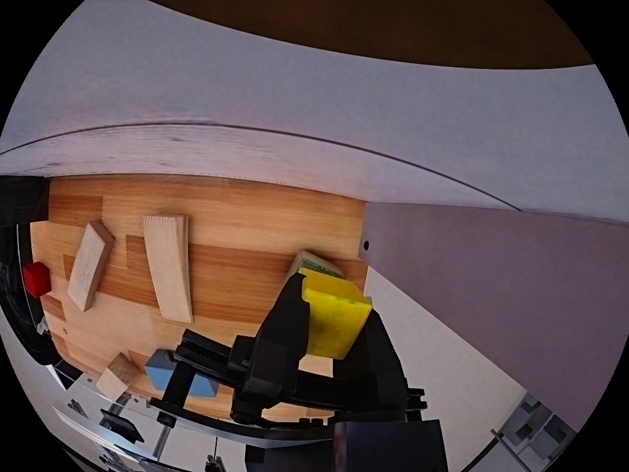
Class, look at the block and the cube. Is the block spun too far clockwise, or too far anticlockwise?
anticlockwise

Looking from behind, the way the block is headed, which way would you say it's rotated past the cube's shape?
Counterclockwise.

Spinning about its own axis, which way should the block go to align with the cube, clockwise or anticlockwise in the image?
It should go clockwise.

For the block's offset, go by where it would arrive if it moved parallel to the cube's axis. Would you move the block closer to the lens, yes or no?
No

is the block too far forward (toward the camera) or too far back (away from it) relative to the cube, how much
too far forward, 4 mm

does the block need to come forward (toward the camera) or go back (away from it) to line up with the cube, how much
back, 4 mm
